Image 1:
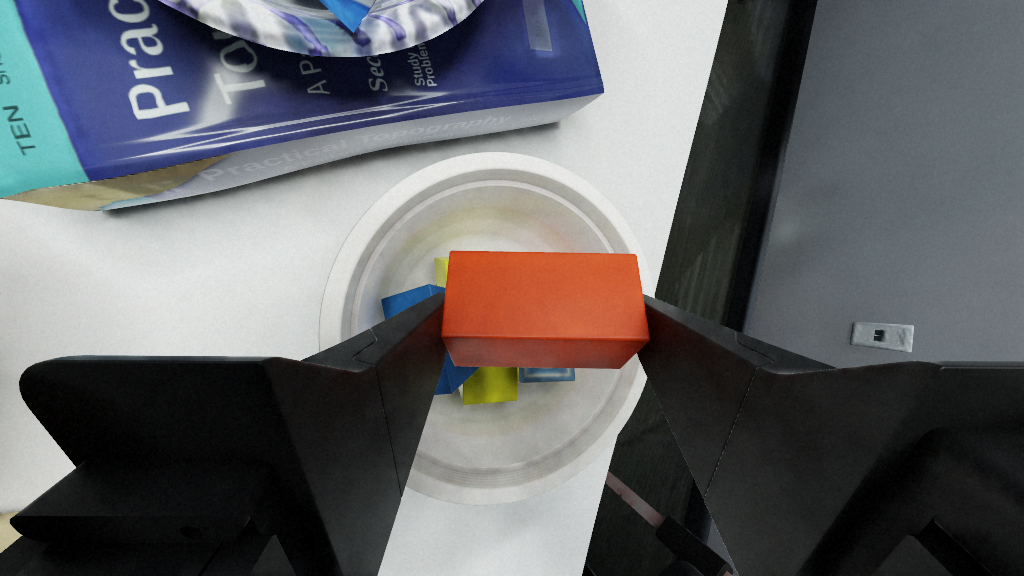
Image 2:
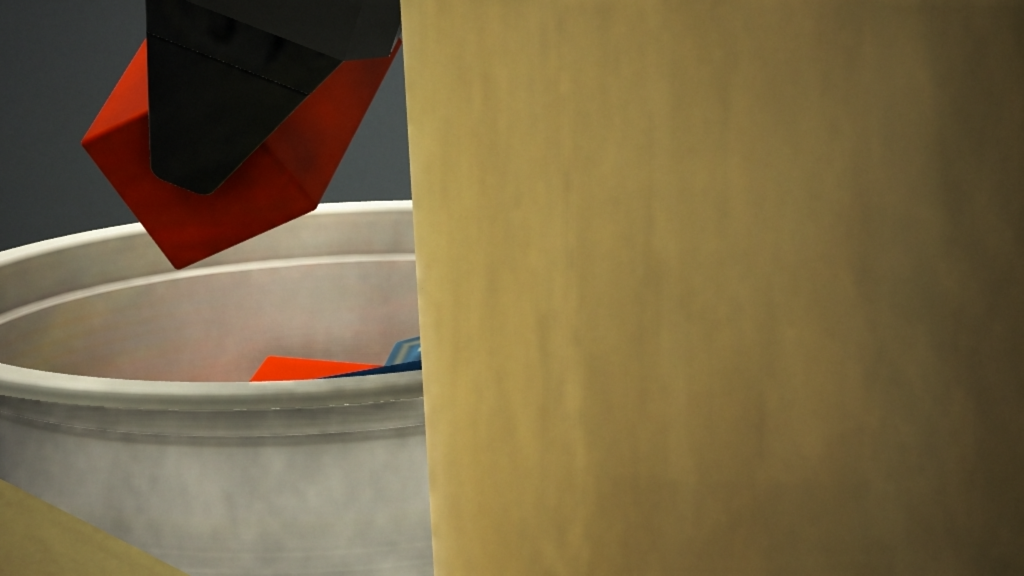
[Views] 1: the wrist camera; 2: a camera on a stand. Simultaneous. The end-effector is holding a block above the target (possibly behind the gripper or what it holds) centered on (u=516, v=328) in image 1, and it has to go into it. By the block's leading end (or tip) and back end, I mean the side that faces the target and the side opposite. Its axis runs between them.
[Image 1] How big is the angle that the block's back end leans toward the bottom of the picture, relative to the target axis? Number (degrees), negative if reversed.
-17

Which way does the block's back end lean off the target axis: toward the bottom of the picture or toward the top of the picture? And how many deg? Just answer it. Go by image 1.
up, 17°

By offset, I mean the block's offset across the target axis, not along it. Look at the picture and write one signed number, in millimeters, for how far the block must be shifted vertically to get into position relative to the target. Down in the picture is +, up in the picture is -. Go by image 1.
+2.9 mm

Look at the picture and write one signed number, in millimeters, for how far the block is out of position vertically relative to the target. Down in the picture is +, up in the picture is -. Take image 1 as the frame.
-2.9 mm

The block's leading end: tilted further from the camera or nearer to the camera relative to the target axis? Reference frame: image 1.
further

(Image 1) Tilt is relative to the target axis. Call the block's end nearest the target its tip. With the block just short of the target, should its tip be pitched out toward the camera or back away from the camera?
Out toward the camera

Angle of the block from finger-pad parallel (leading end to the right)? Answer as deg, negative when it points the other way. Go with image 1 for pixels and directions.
0

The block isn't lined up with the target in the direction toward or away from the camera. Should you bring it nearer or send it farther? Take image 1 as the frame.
Farther
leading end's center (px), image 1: (537,327)
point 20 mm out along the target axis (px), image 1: (534,334)
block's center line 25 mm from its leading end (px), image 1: (543,302)
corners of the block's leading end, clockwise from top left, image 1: (460,288), (612,291), (621,369), (454,366)
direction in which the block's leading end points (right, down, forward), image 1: [-0.01, 0.41, 0.91]
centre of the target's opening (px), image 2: (321,287)
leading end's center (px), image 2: (293,154)
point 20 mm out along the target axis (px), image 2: (314,175)
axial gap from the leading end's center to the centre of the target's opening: 23.9 mm
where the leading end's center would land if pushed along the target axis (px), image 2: (301,288)
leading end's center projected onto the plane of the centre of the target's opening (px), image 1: (515,320)
